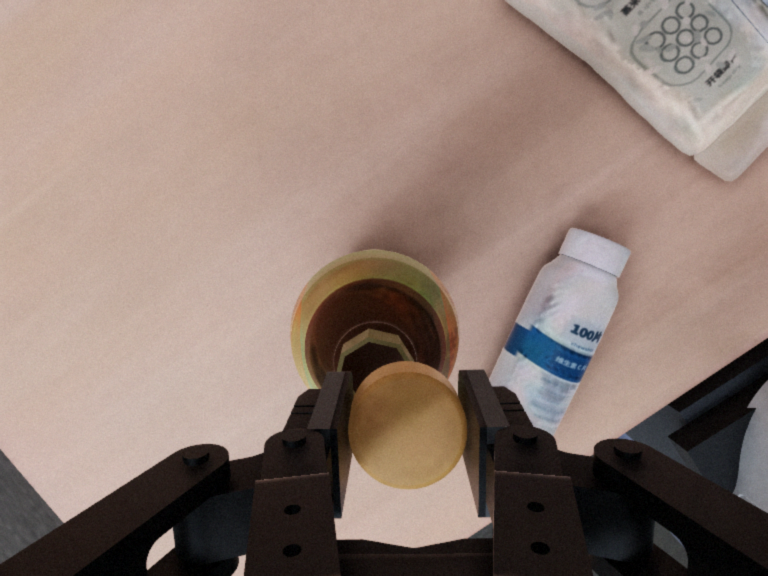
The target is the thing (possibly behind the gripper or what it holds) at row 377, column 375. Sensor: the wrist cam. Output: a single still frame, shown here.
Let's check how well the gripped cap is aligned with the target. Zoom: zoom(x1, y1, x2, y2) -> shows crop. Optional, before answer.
zoom(280, 270, 540, 530)
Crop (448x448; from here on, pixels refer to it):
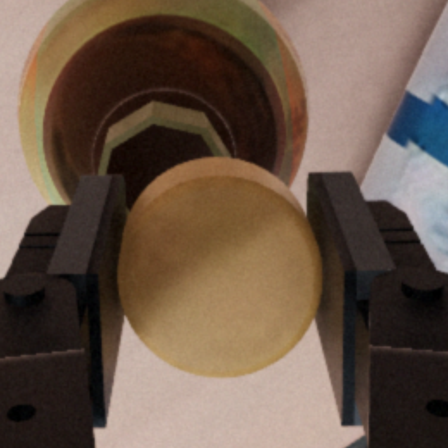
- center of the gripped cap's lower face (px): (216, 249)
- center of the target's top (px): (164, 185)
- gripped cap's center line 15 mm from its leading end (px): (219, 278)
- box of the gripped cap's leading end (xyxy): [121, 155, 312, 342]
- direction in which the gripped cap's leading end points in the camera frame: [0.02, -0.06, 1.00]
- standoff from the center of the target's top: 15.9 mm
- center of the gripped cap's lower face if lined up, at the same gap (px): (163, 214)
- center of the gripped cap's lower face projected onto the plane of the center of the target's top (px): (212, 217)

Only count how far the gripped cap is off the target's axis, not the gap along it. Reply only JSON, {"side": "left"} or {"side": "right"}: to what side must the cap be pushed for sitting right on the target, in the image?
{"side": "left"}

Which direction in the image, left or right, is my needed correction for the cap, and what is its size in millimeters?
Left, 8.3 mm

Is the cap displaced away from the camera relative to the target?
Yes

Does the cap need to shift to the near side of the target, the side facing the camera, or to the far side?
near

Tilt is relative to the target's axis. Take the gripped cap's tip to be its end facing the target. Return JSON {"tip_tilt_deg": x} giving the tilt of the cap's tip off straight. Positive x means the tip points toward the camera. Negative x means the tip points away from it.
{"tip_tilt_deg": -5}

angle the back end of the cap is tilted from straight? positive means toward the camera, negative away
+5°
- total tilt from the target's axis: 5 deg
